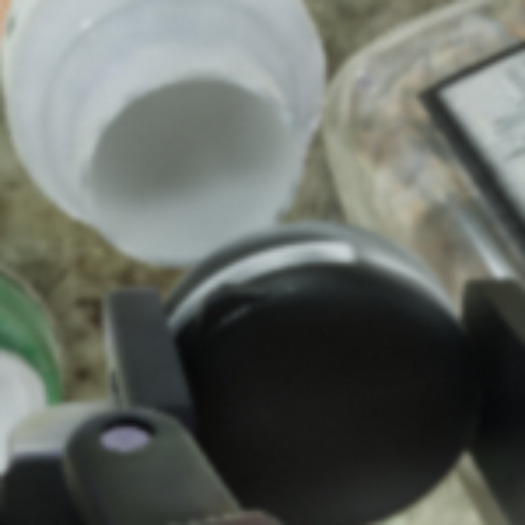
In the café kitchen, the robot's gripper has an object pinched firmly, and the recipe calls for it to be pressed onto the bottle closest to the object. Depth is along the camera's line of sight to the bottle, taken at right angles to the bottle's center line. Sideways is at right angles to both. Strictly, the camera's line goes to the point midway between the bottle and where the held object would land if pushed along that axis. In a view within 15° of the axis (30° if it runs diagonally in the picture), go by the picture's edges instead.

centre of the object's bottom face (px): [300, 352]
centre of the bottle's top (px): [192, 173]
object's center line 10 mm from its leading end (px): [313, 398]
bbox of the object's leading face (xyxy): [148, 219, 455, 471]
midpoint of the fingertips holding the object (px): [302, 356]
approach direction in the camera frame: [-0.08, -0.53, 0.84]
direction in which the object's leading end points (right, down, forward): [0.00, -0.49, 0.87]

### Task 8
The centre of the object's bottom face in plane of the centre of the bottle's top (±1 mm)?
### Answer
no
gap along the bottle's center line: 2.4 cm
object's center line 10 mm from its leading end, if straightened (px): [319, 401]
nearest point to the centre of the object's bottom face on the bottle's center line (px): [224, 268]
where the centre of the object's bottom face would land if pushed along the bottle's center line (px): [261, 252]

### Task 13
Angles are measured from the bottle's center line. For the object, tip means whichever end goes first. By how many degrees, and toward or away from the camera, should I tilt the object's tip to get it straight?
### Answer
4.2 degrees, toward the camera.

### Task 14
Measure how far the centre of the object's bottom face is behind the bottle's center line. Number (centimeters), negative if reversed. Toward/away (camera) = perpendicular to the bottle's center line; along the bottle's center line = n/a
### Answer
1.7

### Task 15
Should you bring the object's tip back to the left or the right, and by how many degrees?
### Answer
The left, 3.5°
